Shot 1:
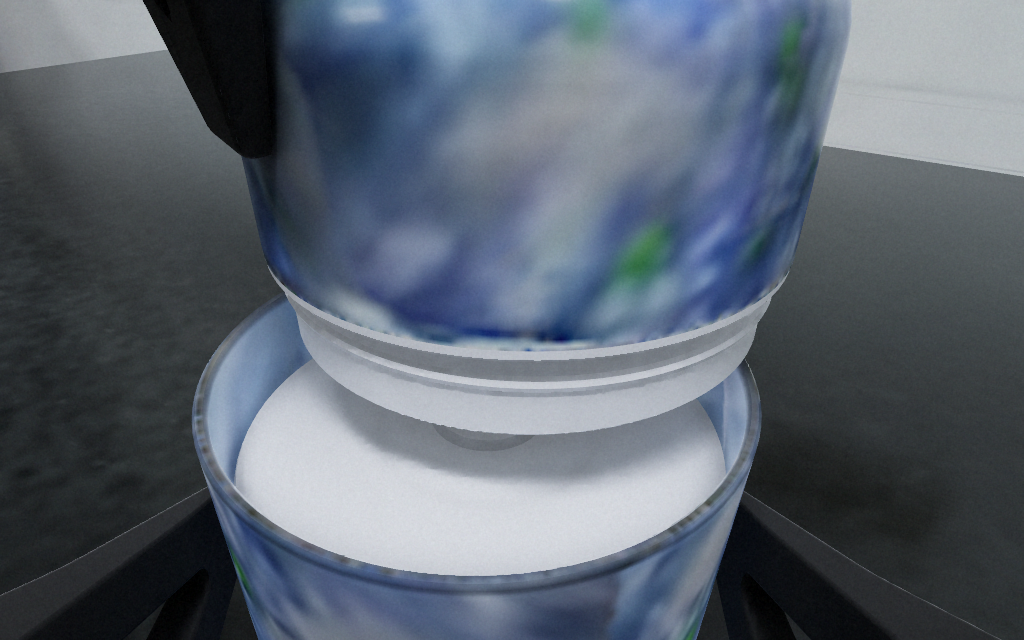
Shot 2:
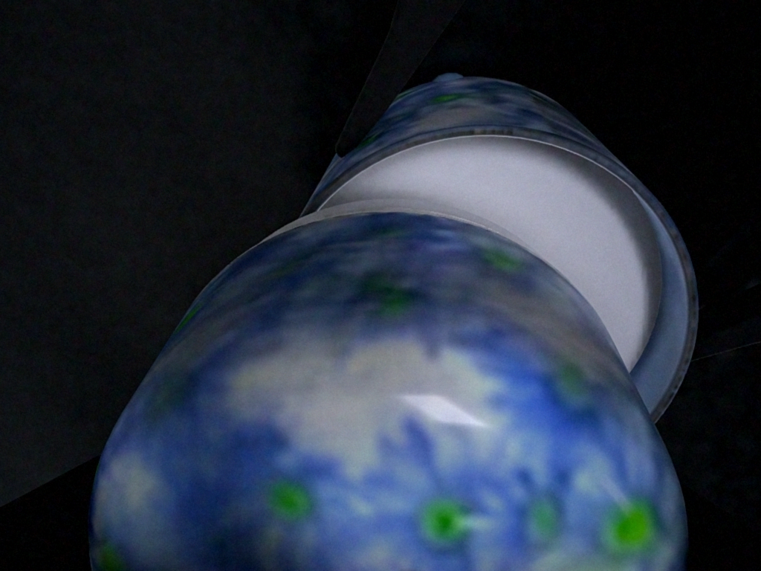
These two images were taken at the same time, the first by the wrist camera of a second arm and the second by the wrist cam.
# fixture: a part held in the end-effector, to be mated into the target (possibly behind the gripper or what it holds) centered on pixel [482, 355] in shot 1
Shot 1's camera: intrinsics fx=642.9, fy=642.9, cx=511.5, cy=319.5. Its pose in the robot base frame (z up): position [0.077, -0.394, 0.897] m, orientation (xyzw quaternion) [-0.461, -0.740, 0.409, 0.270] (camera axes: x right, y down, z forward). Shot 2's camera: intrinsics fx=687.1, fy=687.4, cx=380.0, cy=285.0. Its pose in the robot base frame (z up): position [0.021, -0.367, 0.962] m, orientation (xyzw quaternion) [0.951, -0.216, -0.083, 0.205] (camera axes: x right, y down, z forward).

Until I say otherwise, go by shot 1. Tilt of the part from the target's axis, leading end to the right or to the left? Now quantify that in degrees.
1 degree right
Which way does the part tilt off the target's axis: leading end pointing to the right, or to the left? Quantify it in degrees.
1 degree right
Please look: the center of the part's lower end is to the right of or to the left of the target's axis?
Right
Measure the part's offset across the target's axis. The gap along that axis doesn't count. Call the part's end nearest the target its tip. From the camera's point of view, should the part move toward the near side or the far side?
Toward the near side.
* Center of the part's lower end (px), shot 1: [525, 289]
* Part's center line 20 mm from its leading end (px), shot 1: [527, 187]
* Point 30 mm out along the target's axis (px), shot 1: [482, 178]
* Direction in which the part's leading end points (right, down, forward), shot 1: [0.00, 0.85, 0.52]
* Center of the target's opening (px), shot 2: [477, 338]
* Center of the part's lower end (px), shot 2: [393, 382]
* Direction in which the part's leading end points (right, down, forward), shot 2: [0.05, -0.44, 0.90]
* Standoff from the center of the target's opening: 2.5 mm
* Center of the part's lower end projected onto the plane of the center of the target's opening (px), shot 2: [394, 376]
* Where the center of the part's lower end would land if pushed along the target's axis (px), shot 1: [525, 301]
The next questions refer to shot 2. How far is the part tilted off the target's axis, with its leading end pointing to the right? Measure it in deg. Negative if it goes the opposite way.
-1
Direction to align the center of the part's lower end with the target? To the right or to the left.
Right
